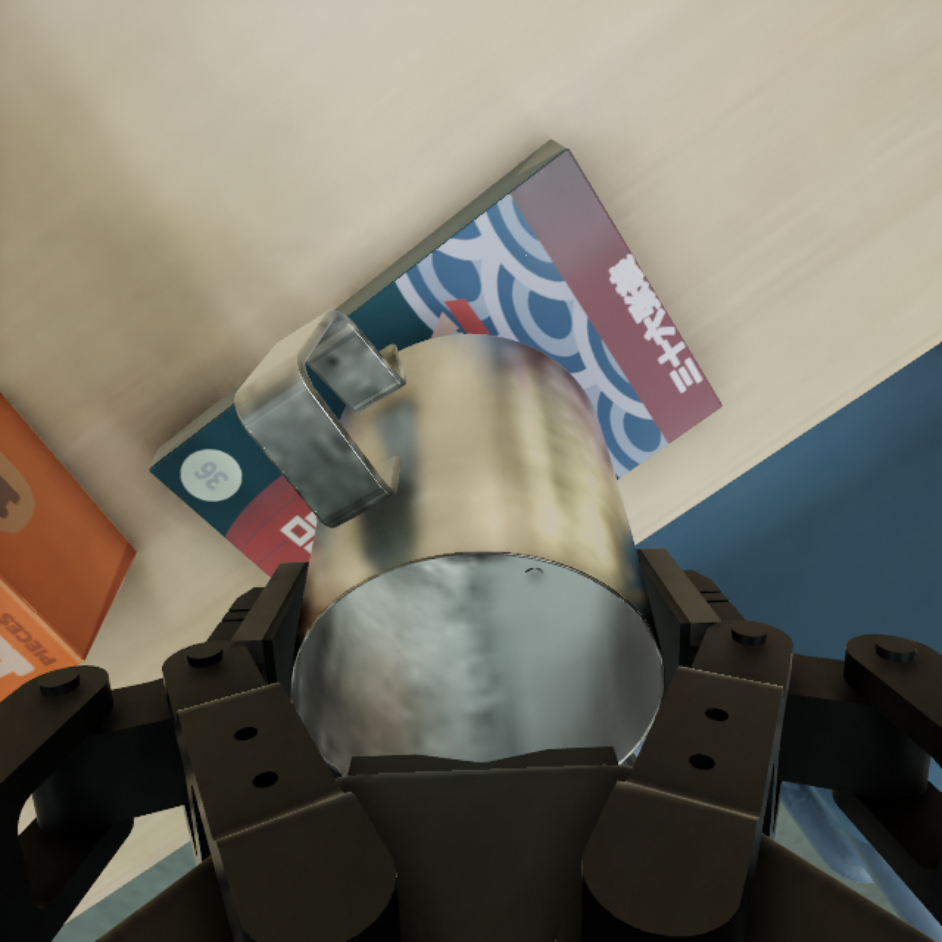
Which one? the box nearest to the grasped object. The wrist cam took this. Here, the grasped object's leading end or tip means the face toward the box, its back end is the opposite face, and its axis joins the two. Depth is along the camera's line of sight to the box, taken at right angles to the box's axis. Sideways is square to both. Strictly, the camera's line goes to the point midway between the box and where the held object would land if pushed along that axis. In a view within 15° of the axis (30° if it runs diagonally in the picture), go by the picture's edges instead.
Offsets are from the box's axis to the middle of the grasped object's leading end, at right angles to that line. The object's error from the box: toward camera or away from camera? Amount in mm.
Toward camera, 6.5 mm.
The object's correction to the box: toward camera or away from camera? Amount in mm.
Away from camera, 6.5 mm.
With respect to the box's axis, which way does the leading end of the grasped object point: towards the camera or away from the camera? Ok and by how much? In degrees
0°
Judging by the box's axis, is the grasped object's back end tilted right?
No
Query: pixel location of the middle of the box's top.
(453, 437)
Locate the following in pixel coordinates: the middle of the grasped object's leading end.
(469, 456)
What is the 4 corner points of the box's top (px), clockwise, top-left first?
(145, 470), (574, 138), (724, 407), (361, 661)
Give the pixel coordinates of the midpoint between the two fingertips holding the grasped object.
(474, 600)
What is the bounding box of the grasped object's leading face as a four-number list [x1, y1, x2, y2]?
[338, 331, 598, 559]
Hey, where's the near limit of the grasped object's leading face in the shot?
(420, 340)
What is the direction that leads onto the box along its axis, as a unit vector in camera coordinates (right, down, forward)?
[-0.19, -0.45, 0.87]
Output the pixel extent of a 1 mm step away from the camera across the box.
3.0
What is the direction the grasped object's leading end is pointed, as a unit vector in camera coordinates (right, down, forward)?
[-0.02, -0.52, 0.85]
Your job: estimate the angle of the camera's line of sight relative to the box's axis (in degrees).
26
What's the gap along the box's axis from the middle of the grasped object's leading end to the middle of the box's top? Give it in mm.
27.3 mm
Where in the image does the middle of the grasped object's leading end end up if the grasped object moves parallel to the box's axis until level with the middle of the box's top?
(451, 415)
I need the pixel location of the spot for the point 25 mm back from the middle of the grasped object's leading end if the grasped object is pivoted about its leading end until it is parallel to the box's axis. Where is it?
(489, 502)
